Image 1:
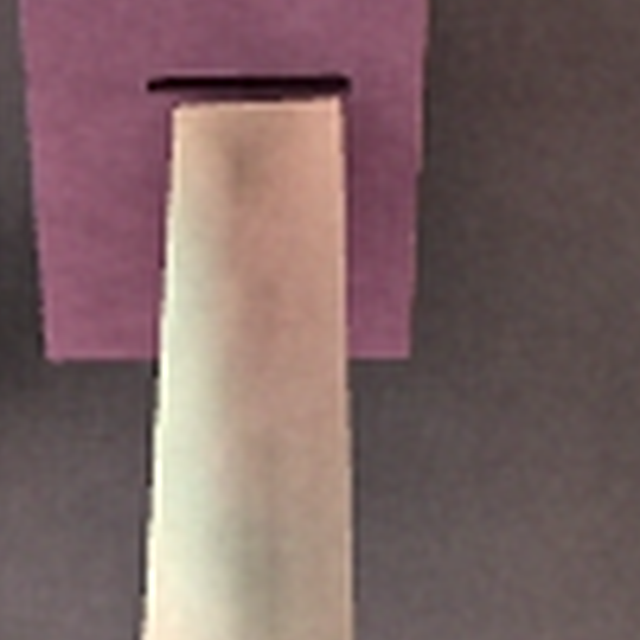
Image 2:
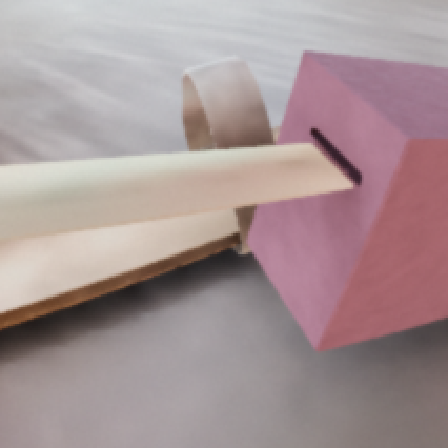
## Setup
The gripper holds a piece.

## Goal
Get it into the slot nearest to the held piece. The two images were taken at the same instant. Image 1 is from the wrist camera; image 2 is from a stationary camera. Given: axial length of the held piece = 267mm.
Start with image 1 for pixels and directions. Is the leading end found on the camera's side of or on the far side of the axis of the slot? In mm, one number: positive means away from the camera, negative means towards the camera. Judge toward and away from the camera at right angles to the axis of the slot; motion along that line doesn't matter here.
1.5

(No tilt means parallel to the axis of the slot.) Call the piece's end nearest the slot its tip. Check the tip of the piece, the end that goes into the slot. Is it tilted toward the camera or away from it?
Toward the camera

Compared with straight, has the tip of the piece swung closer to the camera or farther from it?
closer
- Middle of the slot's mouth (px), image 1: x=248, y=83
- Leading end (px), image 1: x=258, y=103
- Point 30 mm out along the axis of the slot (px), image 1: x=244, y=414
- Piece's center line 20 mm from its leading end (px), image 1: x=256, y=337
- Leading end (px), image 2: x=331, y=164
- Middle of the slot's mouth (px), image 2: x=335, y=153
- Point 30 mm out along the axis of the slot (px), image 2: x=137, y=154
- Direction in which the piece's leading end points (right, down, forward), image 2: [0.88, -0.08, 0.47]
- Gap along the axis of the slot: 0.5 mm
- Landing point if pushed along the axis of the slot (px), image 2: x=334, y=164
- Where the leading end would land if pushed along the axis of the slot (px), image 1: x=258, y=98

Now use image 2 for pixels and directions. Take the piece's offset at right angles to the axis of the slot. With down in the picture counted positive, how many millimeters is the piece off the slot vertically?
1.6 mm

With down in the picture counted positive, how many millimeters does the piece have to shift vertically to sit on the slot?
-1.6 mm
